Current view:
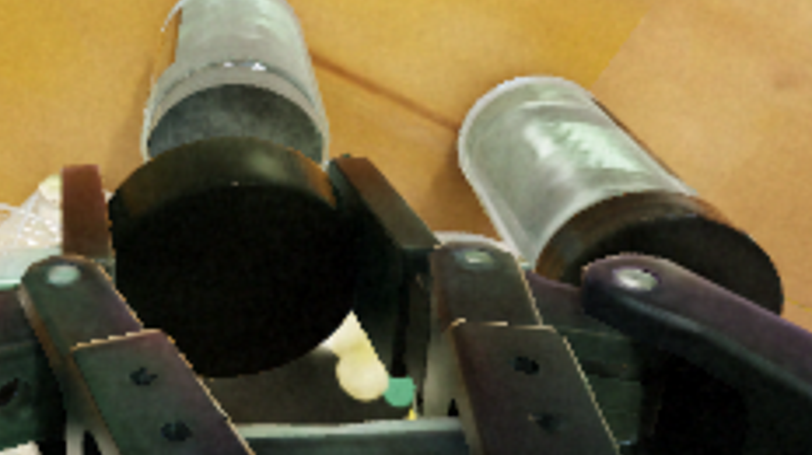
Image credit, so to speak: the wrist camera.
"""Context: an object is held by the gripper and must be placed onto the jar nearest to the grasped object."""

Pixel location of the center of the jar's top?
[234, 154]

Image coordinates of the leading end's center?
[220, 238]

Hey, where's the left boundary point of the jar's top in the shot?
[151, 155]

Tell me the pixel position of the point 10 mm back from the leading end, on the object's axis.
[229, 276]

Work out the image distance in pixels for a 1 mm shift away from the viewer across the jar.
4.2

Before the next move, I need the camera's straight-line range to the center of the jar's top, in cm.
20.8 cm

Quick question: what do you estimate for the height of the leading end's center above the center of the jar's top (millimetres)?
40.8

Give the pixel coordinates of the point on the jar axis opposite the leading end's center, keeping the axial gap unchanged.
[237, 248]

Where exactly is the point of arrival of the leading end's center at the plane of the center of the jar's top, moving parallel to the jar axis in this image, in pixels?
[220, 146]

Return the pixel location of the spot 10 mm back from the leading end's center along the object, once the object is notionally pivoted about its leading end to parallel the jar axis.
[219, 267]

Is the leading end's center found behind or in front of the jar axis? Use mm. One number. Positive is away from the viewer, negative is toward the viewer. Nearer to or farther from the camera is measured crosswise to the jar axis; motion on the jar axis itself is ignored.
-2.0

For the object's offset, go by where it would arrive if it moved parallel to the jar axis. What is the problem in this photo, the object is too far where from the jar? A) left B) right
A

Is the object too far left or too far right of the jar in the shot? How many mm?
Left, 3.1 mm

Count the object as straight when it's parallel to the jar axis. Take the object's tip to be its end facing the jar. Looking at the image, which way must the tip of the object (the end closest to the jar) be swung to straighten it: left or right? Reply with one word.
right

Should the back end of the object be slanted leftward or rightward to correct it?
It should be slanted leftward.

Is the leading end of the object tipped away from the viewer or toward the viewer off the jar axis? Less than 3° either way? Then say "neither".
toward
